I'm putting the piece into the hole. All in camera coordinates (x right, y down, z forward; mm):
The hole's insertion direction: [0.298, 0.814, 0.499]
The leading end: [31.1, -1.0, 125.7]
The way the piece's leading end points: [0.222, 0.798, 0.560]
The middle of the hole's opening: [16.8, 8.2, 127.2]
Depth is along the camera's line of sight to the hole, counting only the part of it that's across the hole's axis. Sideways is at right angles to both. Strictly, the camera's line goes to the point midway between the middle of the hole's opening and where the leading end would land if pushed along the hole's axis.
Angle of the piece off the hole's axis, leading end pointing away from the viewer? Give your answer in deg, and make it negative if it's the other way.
+3.4
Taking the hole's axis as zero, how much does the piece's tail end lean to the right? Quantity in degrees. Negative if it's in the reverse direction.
+4.5
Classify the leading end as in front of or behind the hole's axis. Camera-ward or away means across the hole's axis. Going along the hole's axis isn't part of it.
behind
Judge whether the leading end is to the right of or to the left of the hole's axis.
right
